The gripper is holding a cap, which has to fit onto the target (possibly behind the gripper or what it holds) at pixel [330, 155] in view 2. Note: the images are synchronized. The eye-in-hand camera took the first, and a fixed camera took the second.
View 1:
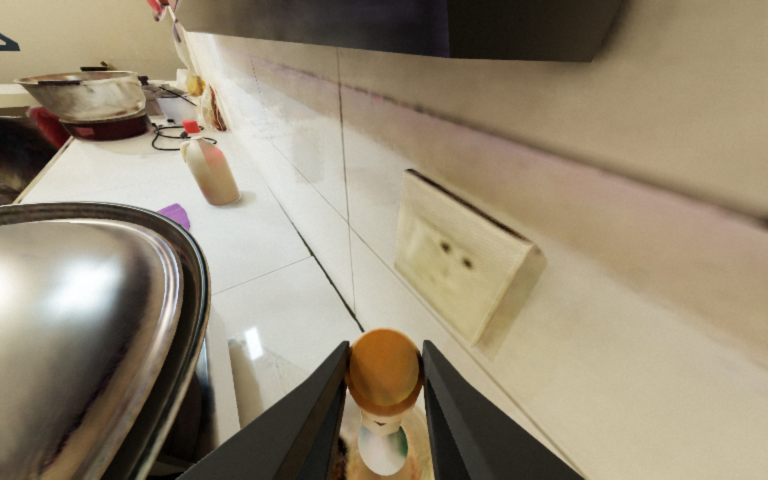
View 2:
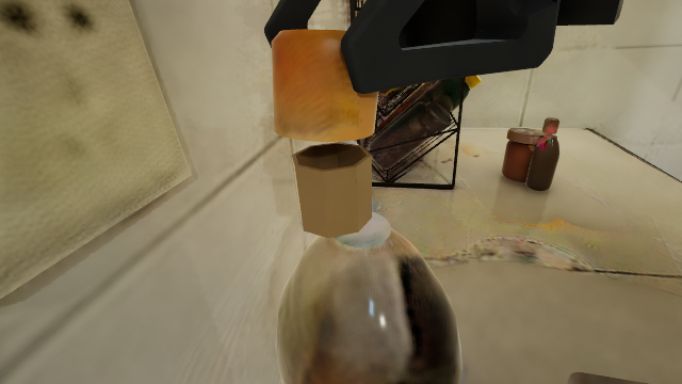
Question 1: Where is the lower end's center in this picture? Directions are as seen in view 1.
x=385, y=381
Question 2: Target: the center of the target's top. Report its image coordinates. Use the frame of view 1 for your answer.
x=384, y=391
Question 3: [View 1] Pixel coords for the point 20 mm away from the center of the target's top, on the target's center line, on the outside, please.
x=385, y=377
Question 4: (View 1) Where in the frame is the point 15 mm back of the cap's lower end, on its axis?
x=386, y=373
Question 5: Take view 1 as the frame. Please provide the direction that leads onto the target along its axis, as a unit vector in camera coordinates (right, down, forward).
[-0.04, 0.76, 0.65]
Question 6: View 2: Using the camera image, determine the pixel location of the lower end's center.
x=324, y=129
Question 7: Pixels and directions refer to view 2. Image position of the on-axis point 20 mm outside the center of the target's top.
x=326, y=97
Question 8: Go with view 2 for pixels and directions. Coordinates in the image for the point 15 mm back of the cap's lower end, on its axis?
x=324, y=81
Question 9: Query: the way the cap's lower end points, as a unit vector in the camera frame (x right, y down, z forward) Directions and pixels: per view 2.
[-0.03, 0.92, 0.40]
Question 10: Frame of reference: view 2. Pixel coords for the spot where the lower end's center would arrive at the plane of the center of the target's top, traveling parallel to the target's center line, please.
x=326, y=156
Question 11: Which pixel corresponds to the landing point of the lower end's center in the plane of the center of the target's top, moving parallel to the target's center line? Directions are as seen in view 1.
x=384, y=387
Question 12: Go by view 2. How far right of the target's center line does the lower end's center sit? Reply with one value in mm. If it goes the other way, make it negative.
-1
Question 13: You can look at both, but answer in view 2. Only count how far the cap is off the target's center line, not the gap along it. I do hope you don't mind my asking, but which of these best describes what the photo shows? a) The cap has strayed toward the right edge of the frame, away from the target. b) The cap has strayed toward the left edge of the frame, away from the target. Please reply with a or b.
b
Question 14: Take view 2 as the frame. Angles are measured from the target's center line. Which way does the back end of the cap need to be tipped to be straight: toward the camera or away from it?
The back end needs to be tipped toward the camera.
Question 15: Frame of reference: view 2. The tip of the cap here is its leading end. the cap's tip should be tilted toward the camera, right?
no
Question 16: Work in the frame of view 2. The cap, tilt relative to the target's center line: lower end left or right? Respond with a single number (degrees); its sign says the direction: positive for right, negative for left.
-5
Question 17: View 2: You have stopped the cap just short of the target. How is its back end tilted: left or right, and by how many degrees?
Right, 5°
